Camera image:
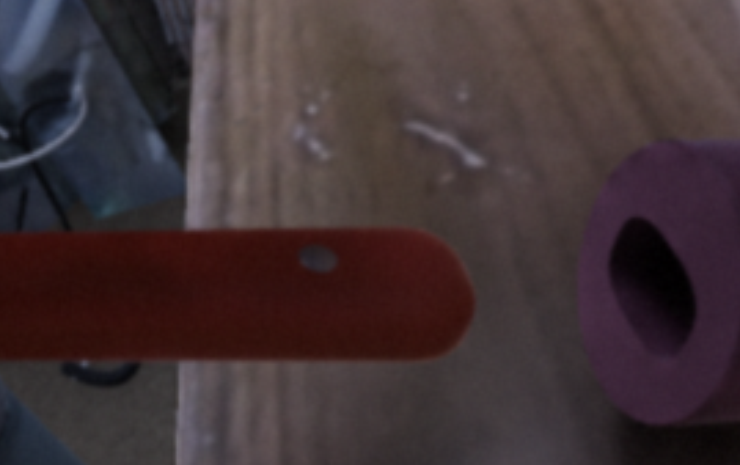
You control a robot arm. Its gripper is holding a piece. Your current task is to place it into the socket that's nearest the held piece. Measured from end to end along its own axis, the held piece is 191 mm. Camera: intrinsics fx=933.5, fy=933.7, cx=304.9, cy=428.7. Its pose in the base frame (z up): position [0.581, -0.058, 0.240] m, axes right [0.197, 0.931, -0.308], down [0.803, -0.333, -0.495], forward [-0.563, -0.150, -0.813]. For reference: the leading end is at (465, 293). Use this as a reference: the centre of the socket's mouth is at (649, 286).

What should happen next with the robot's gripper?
Swing the piece's back end 2 deg toward the bottom of the picture, pivoting on its leading end. Move the piece 2 mm toward the viewer. Then slide it straight in.
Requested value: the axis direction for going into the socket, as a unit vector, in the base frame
[0.00, 0.89, -0.45]
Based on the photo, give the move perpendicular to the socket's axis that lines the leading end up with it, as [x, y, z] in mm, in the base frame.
[1.3, 0.5, 0.9]
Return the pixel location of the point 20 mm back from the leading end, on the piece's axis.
(298, 292)
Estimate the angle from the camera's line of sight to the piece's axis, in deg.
65
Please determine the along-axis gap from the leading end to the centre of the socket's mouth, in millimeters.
23
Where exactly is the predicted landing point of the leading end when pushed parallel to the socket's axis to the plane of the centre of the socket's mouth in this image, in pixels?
(641, 285)
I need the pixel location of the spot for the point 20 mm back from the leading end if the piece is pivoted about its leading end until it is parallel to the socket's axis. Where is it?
(297, 300)
